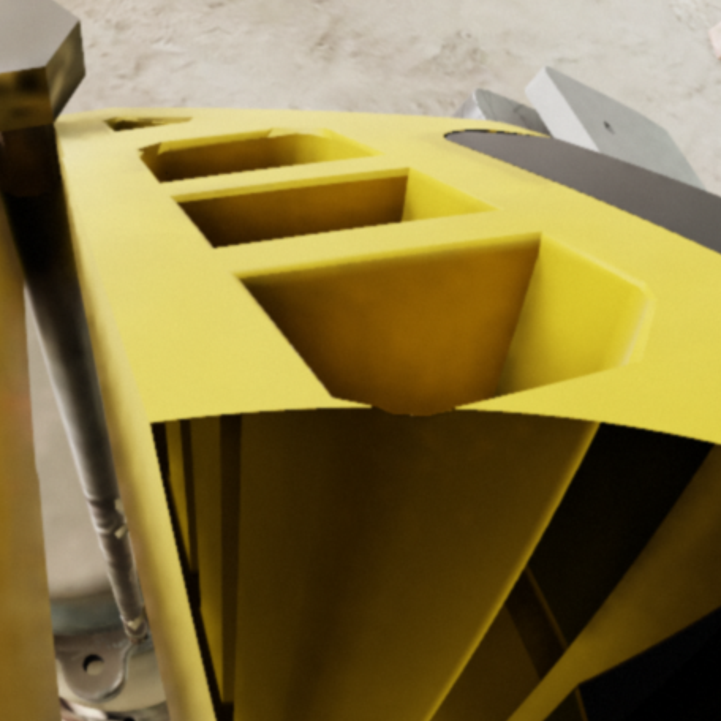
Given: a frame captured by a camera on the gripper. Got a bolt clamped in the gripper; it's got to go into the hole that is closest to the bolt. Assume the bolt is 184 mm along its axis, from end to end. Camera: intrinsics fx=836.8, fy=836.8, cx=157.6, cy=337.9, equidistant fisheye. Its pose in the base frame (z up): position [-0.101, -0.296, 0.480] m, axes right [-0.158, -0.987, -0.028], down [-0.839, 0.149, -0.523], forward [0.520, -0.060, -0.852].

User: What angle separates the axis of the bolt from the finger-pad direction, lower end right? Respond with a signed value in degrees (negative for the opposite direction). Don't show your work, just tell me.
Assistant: 0.0
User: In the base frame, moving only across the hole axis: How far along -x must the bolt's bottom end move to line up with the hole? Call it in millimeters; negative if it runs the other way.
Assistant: 3.5
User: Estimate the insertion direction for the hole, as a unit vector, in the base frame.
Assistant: [0.00, 0.00, -1.00]
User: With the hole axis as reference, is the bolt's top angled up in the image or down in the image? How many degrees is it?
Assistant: 0.7 degrees up
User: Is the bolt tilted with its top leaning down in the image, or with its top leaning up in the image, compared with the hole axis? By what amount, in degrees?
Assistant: 0.7 degrees up
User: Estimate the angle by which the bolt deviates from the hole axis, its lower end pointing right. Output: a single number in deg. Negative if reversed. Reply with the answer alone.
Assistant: 0.2
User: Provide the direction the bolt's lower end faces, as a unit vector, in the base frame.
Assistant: [-0.01, 0.00, -1.00]
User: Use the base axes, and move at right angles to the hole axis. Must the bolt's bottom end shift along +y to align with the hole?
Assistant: Yes
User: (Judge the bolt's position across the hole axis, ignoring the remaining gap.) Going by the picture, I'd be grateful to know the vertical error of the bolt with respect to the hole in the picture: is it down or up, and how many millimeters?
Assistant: Up, 5.6 mm
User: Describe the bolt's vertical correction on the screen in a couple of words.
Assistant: Move it down
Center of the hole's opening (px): [93, 664]
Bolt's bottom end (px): [138, 635]
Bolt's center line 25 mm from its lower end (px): [132, 613]
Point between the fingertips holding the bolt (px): [35, 185]
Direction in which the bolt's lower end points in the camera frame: [0.03, 0.53, 0.85]
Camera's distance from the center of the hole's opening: 23.7 cm
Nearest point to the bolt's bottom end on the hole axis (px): [87, 655]
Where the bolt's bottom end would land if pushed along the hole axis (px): [140, 645]
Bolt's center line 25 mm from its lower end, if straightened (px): [132, 615]
